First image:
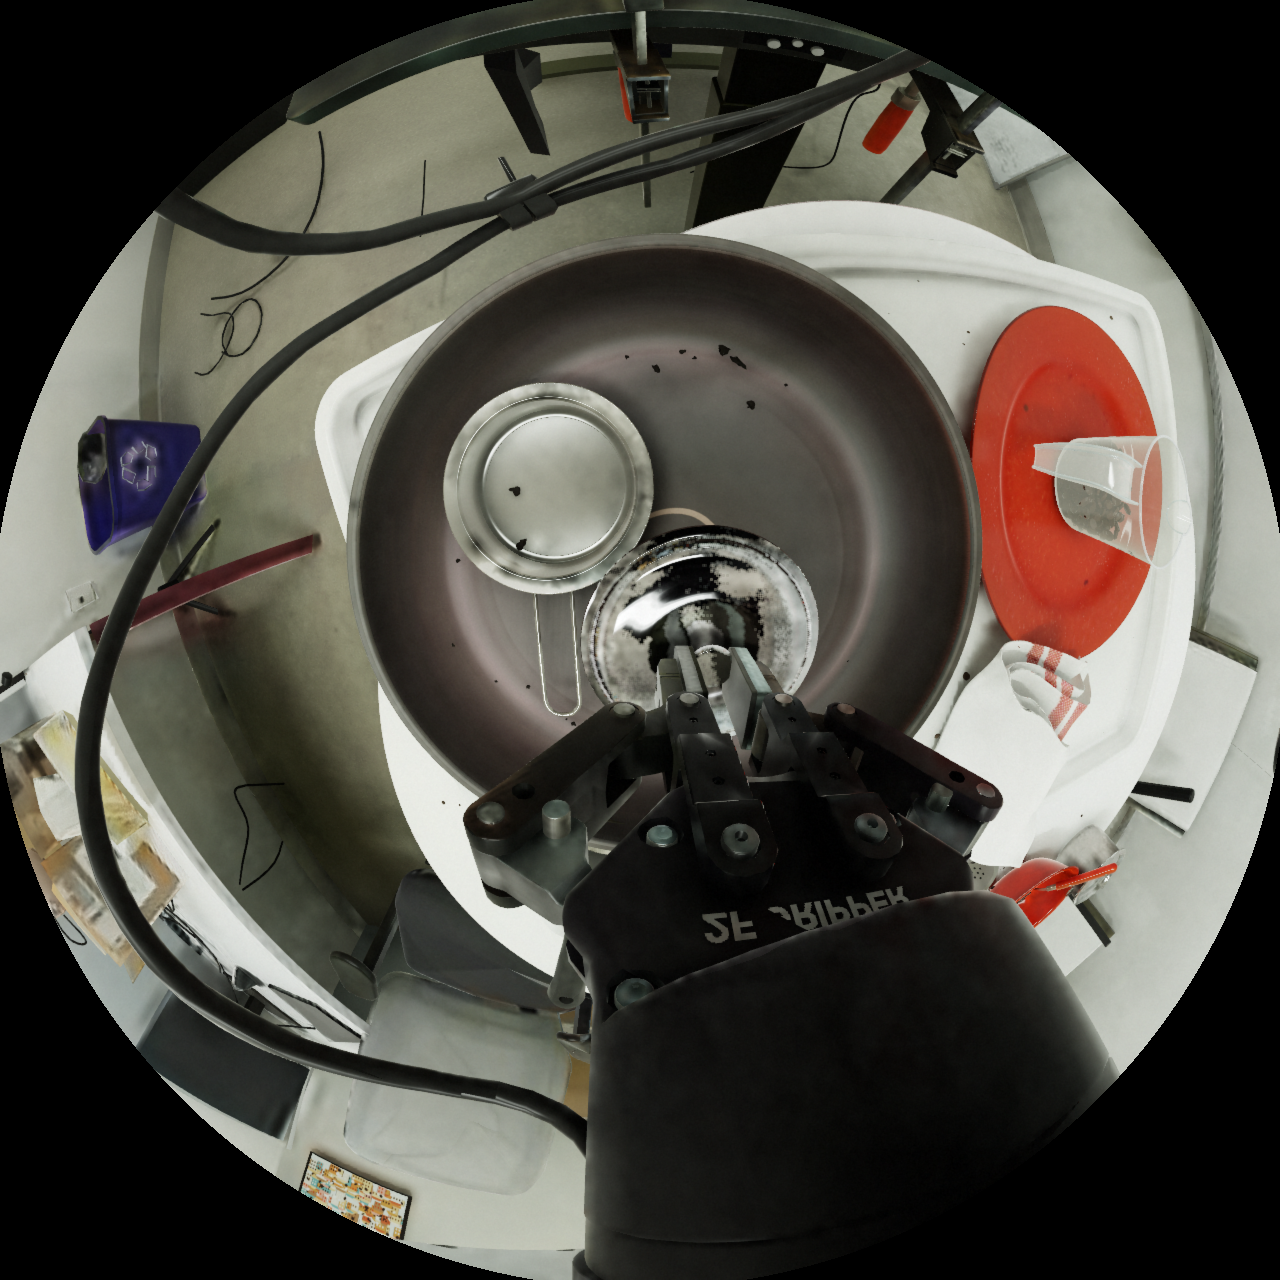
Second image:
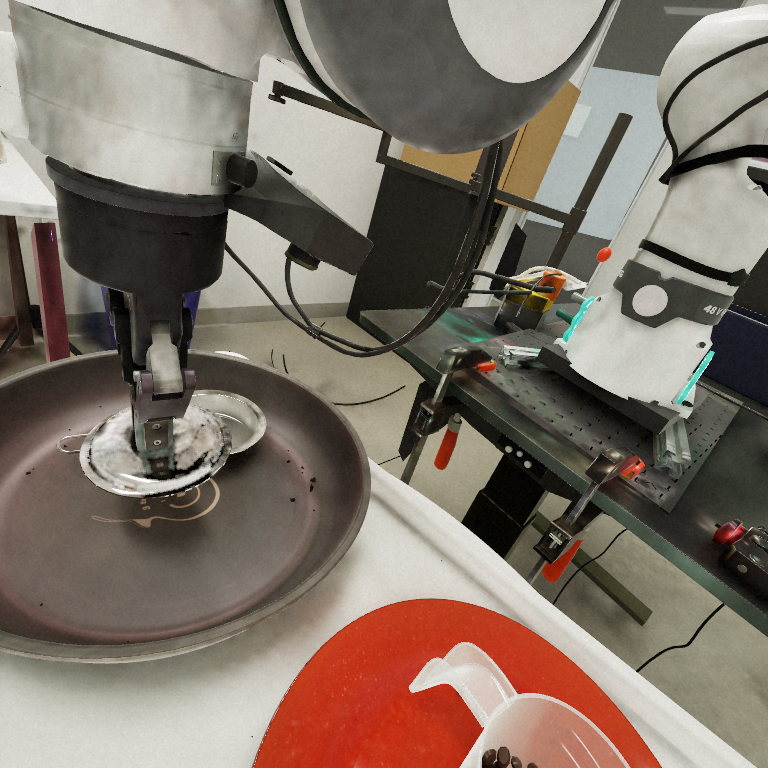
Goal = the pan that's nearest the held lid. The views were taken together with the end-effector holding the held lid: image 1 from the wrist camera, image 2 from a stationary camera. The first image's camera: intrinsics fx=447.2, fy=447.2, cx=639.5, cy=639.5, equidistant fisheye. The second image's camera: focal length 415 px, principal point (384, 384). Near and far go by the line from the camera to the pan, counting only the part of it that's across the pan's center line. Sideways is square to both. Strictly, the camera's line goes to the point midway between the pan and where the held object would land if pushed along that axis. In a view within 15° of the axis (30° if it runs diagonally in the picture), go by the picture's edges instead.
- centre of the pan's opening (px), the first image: (675, 595)
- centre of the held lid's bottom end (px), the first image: (703, 645)
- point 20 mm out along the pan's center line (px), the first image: (678, 610)
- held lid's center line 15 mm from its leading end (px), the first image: (710, 664)
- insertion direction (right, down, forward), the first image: [0.02, -0.37, 0.93]
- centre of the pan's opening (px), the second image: (181, 445)
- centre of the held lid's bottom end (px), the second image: (161, 444)
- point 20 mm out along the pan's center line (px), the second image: (182, 425)
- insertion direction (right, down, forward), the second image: [-0.28, 0.83, 0.48]
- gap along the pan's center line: 13.7 mm
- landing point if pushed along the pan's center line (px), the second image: (161, 458)
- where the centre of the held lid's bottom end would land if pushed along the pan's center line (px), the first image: (700, 633)
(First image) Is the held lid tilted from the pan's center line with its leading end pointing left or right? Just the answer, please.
left
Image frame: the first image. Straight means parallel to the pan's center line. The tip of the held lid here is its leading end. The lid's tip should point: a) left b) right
b
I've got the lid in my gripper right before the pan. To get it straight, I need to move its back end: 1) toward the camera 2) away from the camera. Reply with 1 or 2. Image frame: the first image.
1
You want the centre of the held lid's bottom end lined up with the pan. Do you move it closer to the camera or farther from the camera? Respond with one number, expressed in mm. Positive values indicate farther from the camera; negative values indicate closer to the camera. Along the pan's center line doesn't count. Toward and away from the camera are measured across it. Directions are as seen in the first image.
-18.9
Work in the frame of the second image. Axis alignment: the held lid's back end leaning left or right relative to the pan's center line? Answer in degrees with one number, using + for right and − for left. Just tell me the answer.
-4
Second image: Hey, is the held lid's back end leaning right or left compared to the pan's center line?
left
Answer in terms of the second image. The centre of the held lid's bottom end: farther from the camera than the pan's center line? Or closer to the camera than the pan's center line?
closer
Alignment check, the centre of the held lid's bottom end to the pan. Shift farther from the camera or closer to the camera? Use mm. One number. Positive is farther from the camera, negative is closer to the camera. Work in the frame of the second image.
14.4
